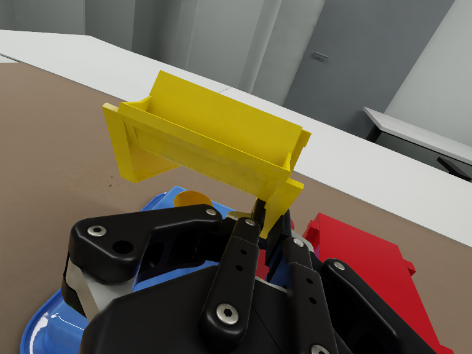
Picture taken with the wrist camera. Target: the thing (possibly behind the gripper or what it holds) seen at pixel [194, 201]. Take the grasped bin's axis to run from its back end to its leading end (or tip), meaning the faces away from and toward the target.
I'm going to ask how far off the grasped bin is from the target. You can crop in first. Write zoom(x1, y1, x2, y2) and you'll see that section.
zoom(60, 70, 290, 300)
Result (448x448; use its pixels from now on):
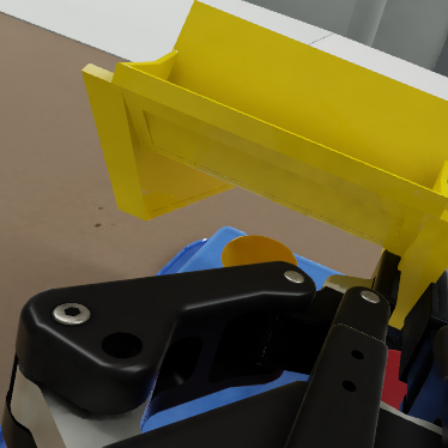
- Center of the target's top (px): (261, 255)
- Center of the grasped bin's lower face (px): (299, 227)
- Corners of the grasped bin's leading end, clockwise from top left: (116, 209), (244, 171), (402, 237), (400, 331)
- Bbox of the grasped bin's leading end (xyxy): [116, 171, 402, 331]
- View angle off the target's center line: 52°
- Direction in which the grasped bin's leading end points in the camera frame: [-0.37, 0.91, 0.21]
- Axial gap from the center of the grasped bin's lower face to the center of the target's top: 23.5 mm
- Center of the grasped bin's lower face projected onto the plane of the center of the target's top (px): (287, 263)
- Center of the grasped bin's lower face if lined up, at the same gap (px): (271, 219)
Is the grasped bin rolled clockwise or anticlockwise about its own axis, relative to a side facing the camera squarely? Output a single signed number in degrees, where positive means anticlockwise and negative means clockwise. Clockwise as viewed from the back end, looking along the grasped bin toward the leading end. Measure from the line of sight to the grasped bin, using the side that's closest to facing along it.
-7
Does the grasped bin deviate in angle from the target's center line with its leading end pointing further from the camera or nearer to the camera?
Nearer
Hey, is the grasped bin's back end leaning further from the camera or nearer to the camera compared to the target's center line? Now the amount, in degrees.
18° further
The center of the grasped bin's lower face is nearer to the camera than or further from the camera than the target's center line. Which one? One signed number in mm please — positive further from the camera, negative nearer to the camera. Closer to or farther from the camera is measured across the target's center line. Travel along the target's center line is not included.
-0.3
